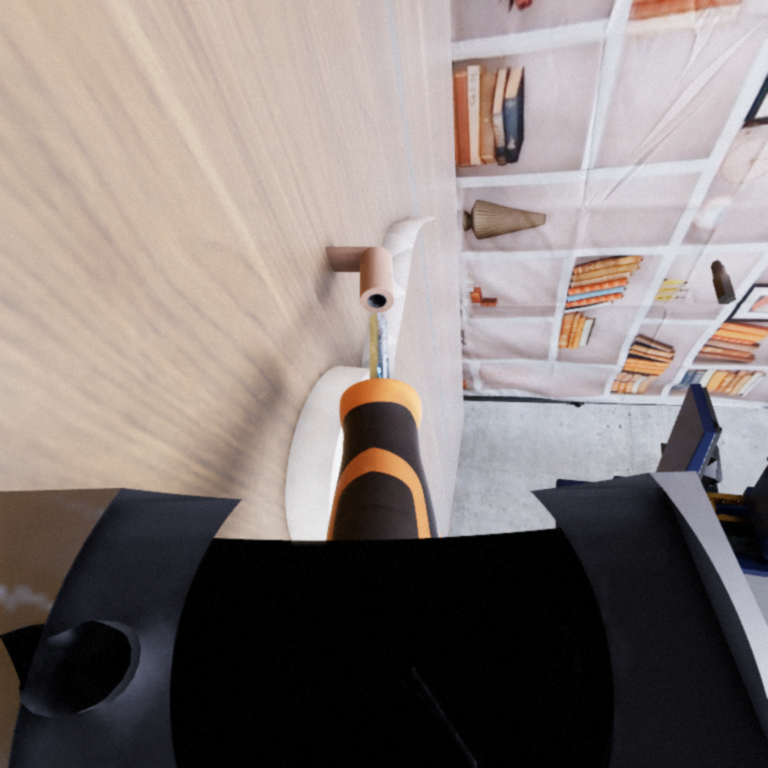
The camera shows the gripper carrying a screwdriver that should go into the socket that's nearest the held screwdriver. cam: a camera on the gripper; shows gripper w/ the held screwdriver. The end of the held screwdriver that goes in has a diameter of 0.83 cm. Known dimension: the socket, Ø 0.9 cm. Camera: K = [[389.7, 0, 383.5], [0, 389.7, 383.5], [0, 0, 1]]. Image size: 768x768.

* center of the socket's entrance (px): (377, 301)
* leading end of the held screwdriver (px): (378, 319)
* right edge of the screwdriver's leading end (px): (386, 318)
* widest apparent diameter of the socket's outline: 18 px
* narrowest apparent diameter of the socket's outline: 13 px
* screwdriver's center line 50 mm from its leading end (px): (380, 403)
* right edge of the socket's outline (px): (386, 300)
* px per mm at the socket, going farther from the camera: 1.5
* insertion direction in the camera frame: [-0.03, -0.83, 0.55]
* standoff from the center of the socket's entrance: 11.5 mm
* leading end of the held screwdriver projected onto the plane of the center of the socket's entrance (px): (377, 301)

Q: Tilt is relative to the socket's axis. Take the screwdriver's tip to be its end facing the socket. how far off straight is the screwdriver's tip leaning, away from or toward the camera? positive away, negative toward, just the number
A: +5°
